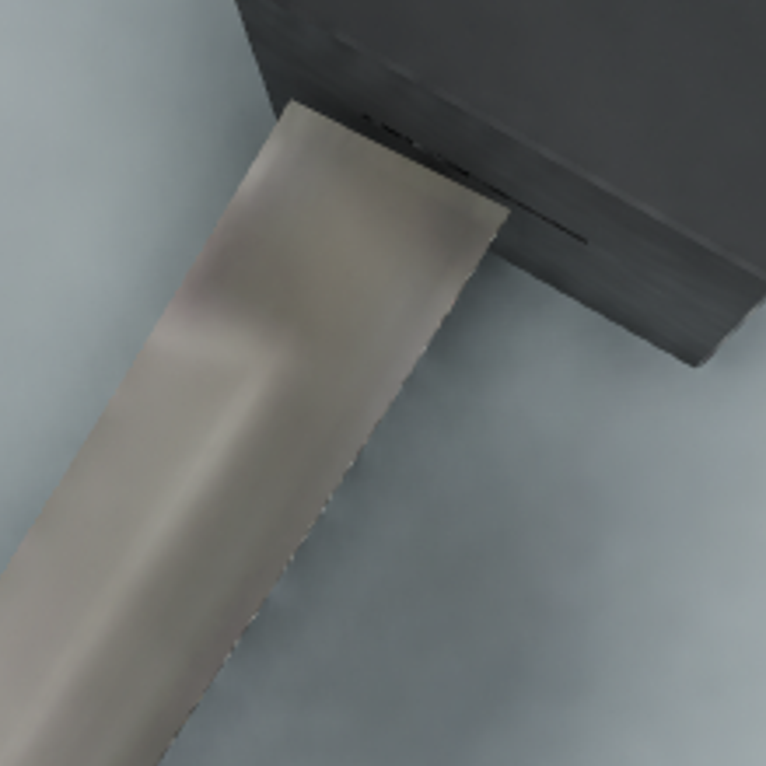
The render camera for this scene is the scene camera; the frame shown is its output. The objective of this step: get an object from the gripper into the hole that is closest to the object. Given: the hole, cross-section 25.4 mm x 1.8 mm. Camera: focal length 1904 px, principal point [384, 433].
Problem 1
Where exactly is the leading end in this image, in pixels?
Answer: [402, 150]

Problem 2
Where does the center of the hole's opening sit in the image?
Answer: [473, 178]

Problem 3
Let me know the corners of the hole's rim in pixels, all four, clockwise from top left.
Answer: [361, 111], [588, 240], [586, 244], [361, 116]

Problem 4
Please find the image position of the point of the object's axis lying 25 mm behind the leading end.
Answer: [272, 365]

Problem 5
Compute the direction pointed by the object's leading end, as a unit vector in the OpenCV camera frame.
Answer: [0.51, -0.86, 0.03]

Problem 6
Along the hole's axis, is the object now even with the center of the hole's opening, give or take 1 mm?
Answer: Yes

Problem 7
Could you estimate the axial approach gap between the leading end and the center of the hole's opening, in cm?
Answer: 0.03

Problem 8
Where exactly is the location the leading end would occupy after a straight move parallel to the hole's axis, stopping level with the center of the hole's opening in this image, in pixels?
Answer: [404, 148]

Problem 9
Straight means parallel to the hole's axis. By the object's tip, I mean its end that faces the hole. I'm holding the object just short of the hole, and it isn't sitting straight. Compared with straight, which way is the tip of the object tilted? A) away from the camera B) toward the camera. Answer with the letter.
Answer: B

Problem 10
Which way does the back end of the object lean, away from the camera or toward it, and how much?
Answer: Away from the camera, 2 degrees.

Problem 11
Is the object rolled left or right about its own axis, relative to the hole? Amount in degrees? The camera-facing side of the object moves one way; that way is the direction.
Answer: 4° left

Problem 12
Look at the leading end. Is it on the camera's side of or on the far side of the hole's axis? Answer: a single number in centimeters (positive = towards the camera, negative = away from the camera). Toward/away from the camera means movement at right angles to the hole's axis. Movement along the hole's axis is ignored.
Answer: -0.50

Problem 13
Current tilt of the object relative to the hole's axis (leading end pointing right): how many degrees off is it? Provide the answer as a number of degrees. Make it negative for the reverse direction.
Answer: 0
